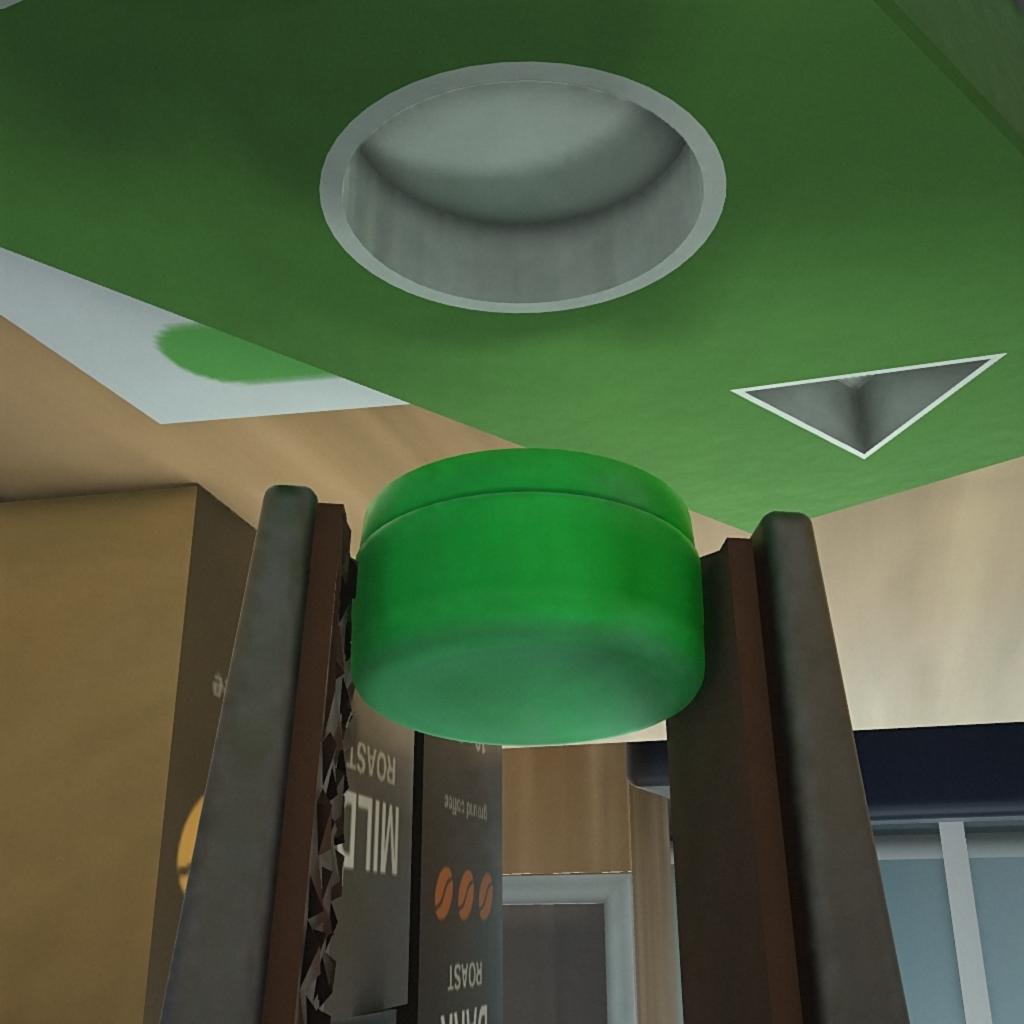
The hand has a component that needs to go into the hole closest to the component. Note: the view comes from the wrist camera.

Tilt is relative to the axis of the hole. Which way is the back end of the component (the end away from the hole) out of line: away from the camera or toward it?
Toward it
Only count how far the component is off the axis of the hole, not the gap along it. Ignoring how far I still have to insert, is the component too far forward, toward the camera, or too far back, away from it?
It's too far back.
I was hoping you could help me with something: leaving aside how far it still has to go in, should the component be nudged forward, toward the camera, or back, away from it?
forward
